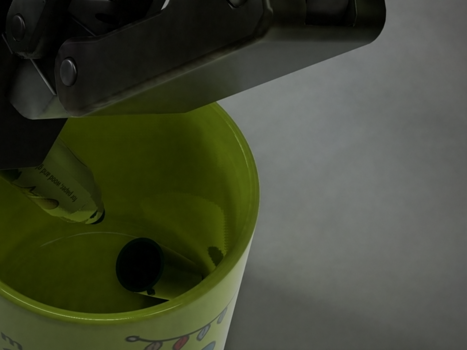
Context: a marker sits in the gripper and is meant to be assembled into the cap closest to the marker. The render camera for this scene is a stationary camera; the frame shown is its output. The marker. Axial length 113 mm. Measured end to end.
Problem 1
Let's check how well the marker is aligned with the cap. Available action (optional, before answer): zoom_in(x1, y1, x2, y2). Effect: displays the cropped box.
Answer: zoom_in(50, 100, 280, 330)
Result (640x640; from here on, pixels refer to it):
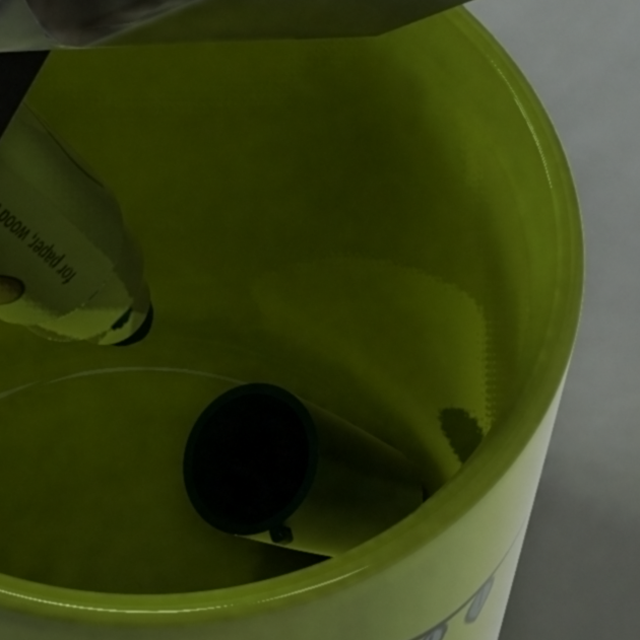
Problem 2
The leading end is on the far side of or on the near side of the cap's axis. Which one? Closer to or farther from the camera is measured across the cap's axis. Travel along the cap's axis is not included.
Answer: near side
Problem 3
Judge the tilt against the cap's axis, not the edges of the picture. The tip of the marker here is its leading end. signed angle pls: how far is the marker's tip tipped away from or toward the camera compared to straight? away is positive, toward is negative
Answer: +6.2°
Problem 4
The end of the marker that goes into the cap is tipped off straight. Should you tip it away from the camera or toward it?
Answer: toward
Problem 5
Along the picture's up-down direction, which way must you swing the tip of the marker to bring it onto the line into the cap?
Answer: Upward
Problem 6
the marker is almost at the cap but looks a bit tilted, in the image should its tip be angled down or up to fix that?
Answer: its tip should be angled up.
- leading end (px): (136, 327)
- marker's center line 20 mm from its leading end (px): (61, 260)
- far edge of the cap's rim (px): (197, 437)
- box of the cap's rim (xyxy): [192, 393, 308, 524]
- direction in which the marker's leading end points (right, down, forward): [0.26, 0.37, 0.89]
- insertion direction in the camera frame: [0.41, 0.25, 0.87]
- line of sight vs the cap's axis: 31.3 degrees
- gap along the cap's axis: 36 mm
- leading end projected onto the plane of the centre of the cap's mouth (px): (299, 395)
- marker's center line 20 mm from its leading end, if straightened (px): (30, 283)
